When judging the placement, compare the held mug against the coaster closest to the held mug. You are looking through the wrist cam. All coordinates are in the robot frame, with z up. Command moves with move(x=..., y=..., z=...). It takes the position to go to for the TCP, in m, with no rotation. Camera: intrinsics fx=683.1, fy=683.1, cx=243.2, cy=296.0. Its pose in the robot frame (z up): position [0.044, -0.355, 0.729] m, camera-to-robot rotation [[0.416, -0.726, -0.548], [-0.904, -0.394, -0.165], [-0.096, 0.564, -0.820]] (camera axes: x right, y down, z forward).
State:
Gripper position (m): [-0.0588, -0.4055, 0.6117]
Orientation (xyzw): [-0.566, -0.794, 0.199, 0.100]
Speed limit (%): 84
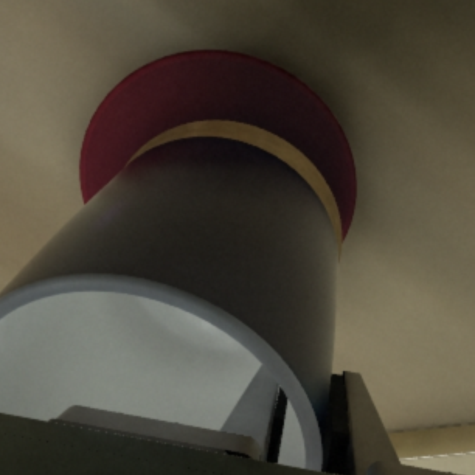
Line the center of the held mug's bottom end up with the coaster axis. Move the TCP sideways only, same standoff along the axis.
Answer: move(x=-0.0491, y=-0.3976, z=0.6117)
